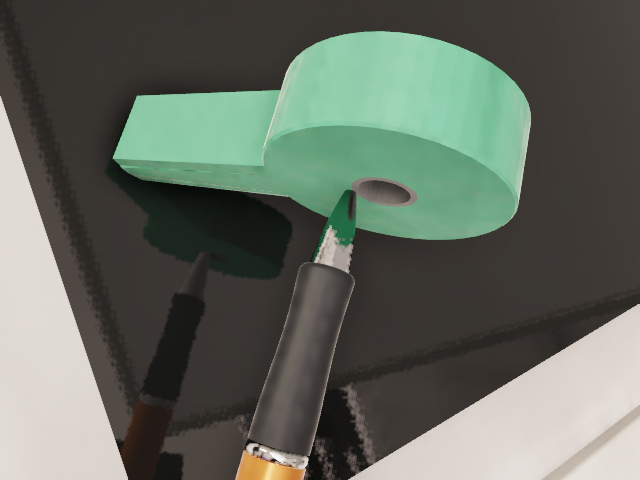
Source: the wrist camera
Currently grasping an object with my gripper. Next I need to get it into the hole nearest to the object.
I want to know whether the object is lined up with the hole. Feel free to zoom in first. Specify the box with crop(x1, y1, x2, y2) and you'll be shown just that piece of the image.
crop(250, 130, 460, 340)
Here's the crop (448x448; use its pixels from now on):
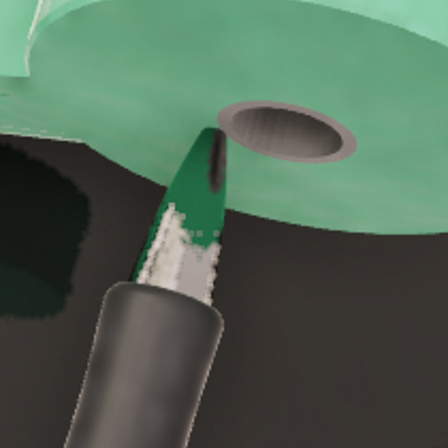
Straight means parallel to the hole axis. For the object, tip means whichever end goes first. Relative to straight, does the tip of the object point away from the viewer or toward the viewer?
toward
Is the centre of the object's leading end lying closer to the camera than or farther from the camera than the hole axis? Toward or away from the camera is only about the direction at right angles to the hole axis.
Farther
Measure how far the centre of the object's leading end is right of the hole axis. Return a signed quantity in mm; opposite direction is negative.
-6.9
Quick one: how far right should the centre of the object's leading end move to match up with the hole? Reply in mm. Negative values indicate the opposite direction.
+6.9
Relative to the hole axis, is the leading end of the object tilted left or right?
Right
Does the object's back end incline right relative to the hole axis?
No
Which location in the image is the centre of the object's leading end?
(214, 132)
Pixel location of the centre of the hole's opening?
(286, 133)
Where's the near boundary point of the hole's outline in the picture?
(293, 110)
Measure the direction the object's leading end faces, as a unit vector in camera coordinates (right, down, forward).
[0.27, -0.93, 0.26]
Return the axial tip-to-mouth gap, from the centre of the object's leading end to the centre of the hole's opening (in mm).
0.3 mm
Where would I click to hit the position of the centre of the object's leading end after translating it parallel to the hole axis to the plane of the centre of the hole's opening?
(215, 129)
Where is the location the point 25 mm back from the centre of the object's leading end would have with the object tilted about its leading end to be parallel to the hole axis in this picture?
(155, 371)
